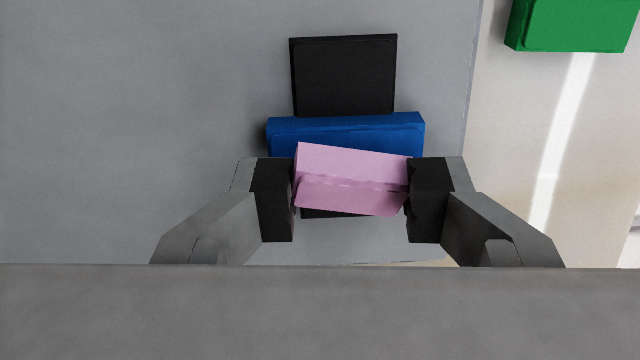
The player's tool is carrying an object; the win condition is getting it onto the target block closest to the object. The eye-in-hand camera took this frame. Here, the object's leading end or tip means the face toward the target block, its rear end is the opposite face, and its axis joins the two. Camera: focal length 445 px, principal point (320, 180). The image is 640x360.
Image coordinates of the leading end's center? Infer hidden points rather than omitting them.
(349, 165)

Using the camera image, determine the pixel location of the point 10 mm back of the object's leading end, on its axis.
(349, 195)

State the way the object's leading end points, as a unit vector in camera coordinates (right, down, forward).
[0.03, -0.83, 0.56]

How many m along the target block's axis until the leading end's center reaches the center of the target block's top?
0.0092 m

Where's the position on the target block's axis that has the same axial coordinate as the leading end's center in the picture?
(348, 167)

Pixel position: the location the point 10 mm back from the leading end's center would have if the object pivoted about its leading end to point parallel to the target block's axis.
(352, 183)

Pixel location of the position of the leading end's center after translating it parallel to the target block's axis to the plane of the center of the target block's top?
(347, 151)

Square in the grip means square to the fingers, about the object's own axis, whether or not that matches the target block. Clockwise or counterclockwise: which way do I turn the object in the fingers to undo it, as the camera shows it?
counterclockwise

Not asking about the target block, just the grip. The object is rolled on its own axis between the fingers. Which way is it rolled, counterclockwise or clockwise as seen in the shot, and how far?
Clockwise, 13°

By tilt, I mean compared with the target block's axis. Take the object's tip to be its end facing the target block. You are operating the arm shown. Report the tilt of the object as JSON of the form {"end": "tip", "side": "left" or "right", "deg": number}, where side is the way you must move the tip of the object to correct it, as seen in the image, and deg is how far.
{"end": "tip", "side": "left", "deg": 7}

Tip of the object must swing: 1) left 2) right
1

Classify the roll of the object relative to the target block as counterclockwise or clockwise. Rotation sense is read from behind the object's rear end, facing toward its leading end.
Clockwise

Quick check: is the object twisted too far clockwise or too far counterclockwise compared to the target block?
clockwise

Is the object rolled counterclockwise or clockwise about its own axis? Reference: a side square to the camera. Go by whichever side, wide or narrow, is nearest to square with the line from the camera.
Clockwise

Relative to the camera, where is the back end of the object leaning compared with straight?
Away from the camera

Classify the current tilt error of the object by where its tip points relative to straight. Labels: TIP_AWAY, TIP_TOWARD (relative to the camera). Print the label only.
TIP_TOWARD
